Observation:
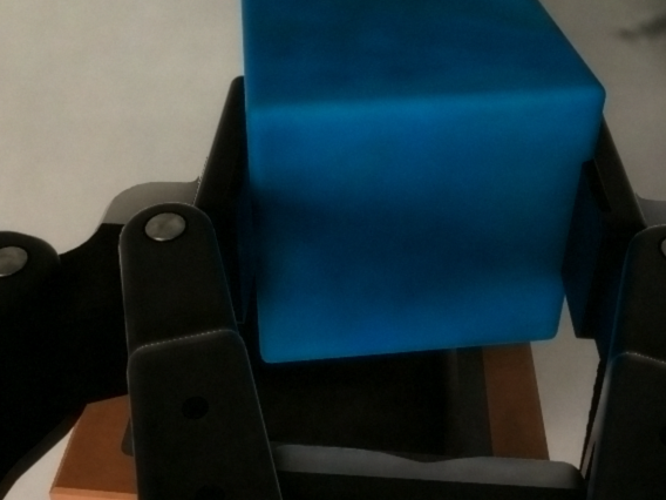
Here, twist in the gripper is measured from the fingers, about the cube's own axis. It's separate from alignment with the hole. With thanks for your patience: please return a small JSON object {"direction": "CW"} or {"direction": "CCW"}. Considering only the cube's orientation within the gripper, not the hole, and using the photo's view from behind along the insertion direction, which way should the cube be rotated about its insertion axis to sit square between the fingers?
{"direction": "CW"}
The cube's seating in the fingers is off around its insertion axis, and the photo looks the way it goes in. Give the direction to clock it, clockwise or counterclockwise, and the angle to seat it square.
clockwise, 10°
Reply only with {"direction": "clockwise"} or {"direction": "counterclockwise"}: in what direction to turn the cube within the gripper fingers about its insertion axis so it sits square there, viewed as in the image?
{"direction": "clockwise"}
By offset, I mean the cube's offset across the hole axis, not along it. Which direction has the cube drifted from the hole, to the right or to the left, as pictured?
It has drifted to the right.
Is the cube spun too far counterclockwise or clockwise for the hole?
Counterclockwise
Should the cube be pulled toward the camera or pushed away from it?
pulled
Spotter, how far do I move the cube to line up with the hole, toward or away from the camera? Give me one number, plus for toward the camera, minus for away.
+3.7 mm
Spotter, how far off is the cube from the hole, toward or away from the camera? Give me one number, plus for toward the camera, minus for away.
-3.7 mm
